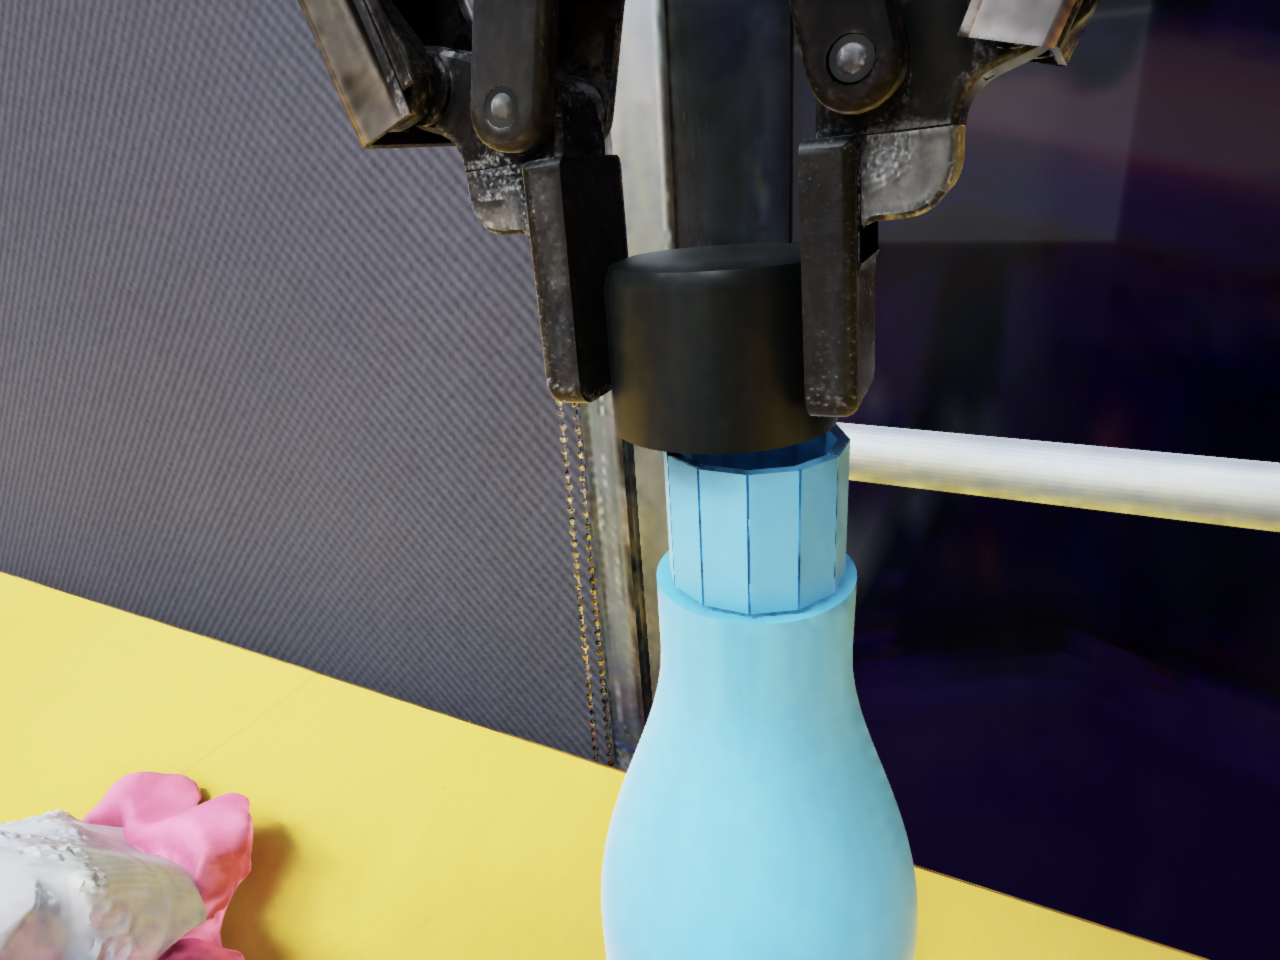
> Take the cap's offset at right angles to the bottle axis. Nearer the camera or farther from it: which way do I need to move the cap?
Farther from it.
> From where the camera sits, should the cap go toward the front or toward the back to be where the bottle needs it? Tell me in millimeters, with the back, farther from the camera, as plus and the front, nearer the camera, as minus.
+0.8 mm
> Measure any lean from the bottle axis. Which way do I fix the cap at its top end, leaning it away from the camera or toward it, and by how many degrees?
Toward the camera, 3°
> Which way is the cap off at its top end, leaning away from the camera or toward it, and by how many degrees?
Away from the camera, 3°
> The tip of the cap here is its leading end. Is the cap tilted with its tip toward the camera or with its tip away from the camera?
It's tilted 3° with its tip toward the camera.
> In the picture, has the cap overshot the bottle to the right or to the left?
It has overshot to the left.
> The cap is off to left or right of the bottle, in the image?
Left
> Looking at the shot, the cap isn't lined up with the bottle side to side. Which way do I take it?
Right
